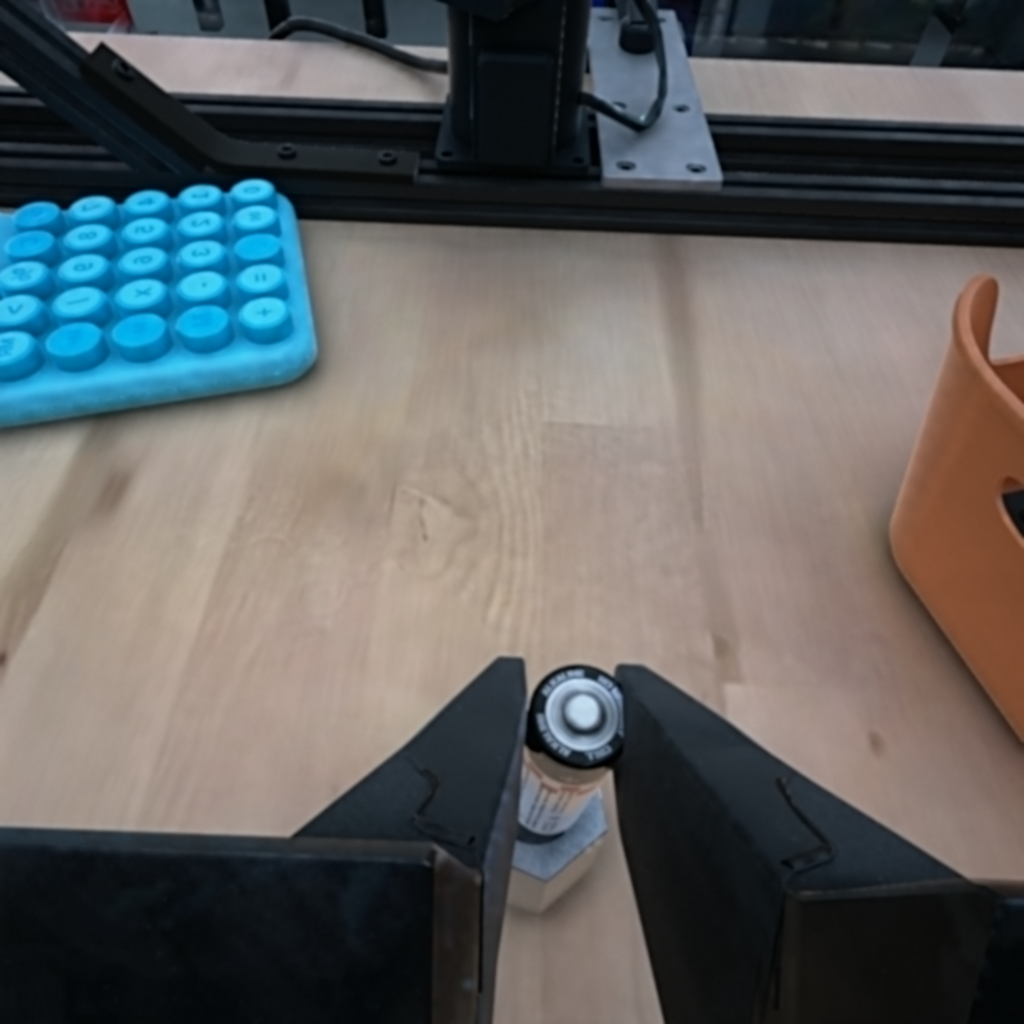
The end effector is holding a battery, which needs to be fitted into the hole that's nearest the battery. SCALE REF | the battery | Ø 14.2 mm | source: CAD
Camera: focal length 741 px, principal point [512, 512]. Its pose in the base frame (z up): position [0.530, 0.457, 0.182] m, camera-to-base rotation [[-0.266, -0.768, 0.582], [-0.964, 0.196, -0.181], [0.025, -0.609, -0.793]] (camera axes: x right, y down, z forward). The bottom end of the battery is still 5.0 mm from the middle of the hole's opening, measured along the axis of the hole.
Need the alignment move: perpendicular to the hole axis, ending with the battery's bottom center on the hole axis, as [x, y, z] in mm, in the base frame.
[1.2, 1.7, 0.0]

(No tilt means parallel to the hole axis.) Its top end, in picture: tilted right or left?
right

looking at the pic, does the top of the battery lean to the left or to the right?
right

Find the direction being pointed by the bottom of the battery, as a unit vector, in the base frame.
[0.09, 0.01, -1.00]

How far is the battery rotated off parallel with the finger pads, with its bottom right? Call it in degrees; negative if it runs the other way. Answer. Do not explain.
-2

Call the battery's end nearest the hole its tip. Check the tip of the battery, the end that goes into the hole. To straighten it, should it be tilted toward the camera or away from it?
Toward the camera

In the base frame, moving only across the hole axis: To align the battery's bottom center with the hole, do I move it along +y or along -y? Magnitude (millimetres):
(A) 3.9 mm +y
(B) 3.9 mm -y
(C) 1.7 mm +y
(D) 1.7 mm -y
C

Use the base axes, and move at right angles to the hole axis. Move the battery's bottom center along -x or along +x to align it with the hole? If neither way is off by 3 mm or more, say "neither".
neither

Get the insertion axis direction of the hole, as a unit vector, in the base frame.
[0.00, 0.00, -1.00]

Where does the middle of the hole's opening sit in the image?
[534, 798]

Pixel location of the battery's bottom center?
[546, 794]

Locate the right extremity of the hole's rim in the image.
[577, 808]

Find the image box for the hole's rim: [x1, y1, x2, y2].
[490, 755, 578, 844]

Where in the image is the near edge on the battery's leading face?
[539, 833]

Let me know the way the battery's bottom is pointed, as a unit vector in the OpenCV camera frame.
[-0.06, 0.54, 0.84]

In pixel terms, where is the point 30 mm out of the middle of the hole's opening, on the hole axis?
[543, 742]

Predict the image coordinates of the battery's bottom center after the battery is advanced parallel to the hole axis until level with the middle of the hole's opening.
[544, 802]

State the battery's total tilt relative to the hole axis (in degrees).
5°
